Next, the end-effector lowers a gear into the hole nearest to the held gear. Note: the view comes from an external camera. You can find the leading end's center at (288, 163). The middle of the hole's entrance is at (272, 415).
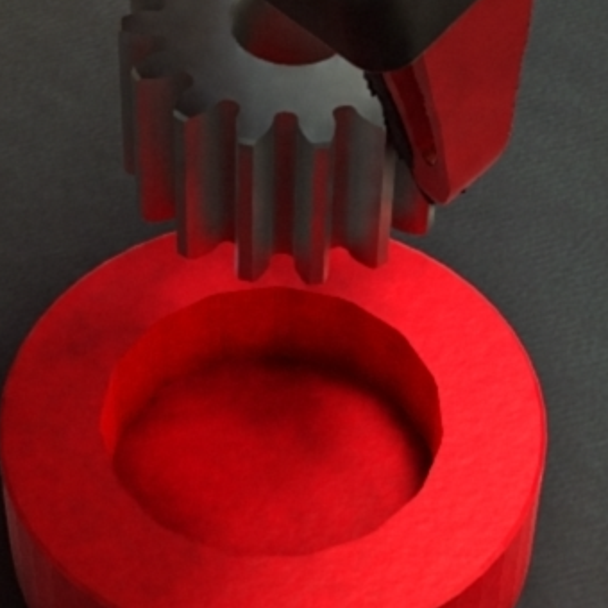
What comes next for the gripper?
Move the gear 1.9 mm left and 20.5 mm closer to the camera. Then guide it straight in.
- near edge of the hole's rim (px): (270, 557)
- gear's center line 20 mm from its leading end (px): (291, 51)
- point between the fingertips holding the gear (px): (284, 98)
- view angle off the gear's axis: 43°
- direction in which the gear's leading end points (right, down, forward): [-0.03, 0.65, 0.76]
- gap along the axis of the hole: 27.0 mm
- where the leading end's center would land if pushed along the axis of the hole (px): (287, 298)
